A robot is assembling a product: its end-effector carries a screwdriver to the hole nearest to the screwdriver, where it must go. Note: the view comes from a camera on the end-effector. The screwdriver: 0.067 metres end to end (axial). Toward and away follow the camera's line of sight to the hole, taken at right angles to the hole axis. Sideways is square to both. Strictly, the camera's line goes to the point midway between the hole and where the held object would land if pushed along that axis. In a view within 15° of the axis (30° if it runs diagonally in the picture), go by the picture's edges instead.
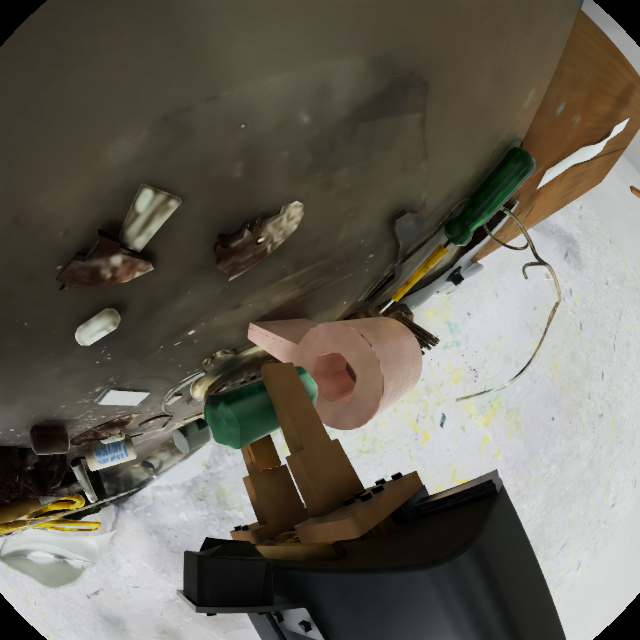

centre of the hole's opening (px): (333, 378)
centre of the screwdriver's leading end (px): (302, 387)
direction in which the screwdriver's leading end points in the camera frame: [0.60, -0.13, 0.79]
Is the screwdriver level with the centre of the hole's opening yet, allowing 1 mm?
no
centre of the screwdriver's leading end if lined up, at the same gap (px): (299, 389)
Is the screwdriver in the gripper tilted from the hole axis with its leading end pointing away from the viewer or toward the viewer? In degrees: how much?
0°
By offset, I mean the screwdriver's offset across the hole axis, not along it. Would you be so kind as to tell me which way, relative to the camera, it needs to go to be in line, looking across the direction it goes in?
Away from the camera
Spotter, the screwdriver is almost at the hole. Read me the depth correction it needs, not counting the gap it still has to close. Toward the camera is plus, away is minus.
-3 mm
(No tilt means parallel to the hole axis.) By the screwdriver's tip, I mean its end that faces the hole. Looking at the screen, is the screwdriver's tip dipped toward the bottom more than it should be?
No
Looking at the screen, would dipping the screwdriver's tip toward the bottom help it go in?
Yes
